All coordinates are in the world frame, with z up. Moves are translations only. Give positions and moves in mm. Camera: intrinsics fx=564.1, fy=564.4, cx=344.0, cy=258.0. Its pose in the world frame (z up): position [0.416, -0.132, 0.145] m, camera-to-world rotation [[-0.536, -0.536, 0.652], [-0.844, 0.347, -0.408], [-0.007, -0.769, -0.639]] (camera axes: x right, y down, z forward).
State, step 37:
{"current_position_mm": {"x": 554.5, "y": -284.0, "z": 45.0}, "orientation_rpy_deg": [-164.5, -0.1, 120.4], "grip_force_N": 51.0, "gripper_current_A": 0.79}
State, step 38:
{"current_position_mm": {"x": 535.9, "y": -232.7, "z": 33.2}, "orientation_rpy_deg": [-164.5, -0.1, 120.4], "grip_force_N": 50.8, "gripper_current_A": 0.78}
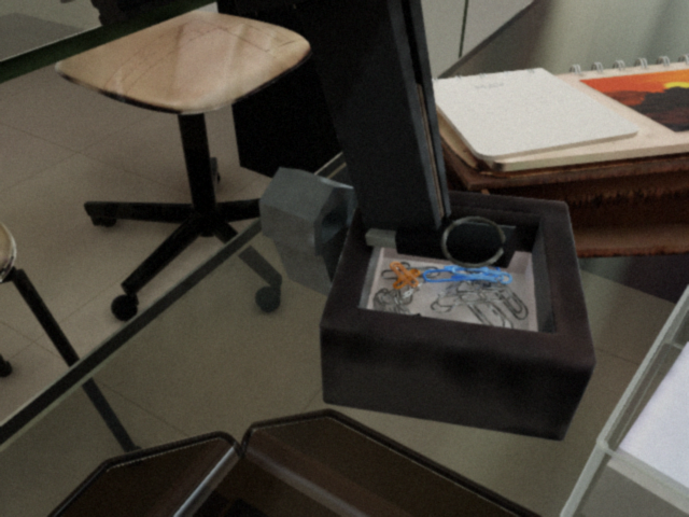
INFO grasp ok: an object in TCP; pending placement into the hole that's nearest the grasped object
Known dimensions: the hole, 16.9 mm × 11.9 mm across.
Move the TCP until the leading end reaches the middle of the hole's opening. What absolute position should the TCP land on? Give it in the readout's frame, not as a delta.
{"x": 552.5, "y": -227.3, "z": 29.3}

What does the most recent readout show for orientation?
[-164.5, -0.1, 120.4]

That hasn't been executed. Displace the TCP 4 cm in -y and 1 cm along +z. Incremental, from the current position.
{"x": 0.0, "y": -40.0, "z": 10.0}
